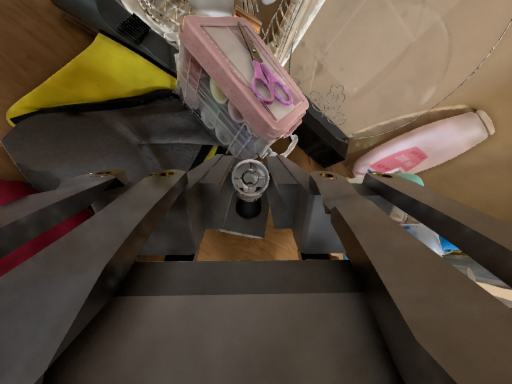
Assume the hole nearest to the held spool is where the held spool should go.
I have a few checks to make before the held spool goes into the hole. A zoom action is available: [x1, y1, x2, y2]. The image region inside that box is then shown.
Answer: [210, 150, 310, 250]
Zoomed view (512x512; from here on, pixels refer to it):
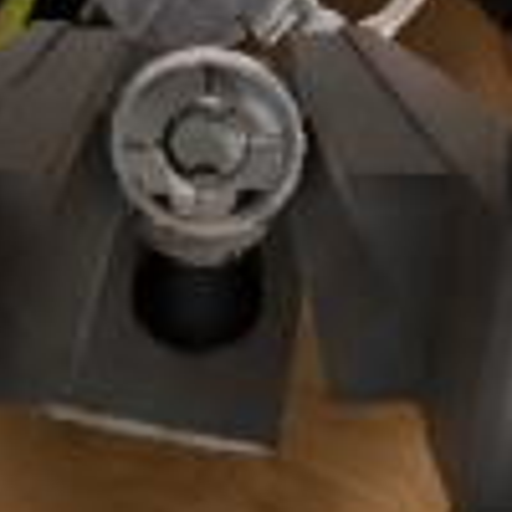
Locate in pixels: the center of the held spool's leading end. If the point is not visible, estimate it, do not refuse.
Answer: (203, 190)
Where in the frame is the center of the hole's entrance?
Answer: (197, 280)
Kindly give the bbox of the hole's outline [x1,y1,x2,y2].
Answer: [125, 212, 268, 352]
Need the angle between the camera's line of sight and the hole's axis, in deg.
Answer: 13.6°
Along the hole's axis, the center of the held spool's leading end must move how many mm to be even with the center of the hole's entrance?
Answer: Can't tell exactly when looking along the axis: roughly 5 to 20 mm. A side view would settle it.
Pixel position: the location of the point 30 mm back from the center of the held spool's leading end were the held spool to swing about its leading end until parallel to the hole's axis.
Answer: (205, 110)
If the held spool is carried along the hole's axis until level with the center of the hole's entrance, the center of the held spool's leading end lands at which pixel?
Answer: (202, 218)
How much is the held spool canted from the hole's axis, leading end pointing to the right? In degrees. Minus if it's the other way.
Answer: -0.3
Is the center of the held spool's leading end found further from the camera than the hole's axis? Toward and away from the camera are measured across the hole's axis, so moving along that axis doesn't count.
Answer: Yes
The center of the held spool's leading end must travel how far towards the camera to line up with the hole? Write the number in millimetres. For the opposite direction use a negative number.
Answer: 11.8
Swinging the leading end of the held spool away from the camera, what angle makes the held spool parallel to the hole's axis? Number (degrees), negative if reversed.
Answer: -9.6
